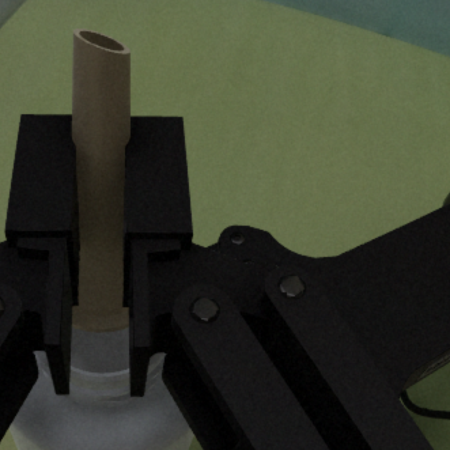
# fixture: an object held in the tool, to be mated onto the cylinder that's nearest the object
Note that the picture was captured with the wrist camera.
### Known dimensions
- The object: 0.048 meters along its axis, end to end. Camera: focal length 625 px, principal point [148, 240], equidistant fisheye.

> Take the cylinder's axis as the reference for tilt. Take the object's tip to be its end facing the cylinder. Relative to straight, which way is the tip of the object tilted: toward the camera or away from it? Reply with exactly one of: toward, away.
toward
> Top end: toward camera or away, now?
away
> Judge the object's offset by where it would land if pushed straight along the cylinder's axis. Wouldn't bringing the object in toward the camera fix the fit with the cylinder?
Yes
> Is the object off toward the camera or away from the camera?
away from the camera
